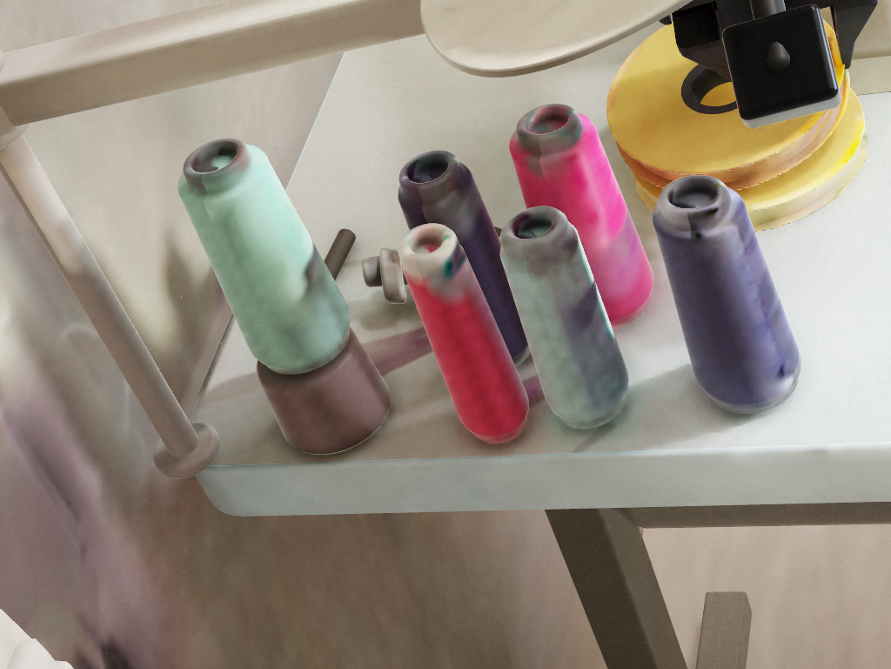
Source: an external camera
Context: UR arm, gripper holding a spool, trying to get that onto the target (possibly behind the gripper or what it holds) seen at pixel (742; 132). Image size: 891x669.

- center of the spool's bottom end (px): (729, 104)
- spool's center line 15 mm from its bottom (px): (722, 84)
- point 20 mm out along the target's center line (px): (735, 101)
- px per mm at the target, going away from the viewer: 1.2
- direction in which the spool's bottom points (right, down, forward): [0.36, 0.59, 0.72]
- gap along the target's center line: 14.0 mm
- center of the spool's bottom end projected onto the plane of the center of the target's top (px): (734, 126)
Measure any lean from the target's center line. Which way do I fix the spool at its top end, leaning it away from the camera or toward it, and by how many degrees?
Away from the camera, 7°
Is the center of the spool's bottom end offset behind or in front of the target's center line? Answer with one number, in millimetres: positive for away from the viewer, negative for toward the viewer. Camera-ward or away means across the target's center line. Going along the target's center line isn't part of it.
7.1
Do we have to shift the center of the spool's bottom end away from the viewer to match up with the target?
no
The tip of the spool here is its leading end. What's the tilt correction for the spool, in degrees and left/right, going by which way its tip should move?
4° left
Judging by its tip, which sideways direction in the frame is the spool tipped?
Right
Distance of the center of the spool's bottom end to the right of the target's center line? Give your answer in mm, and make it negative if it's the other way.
-3.3
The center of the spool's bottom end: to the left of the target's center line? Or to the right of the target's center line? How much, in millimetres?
left, 3.3 mm
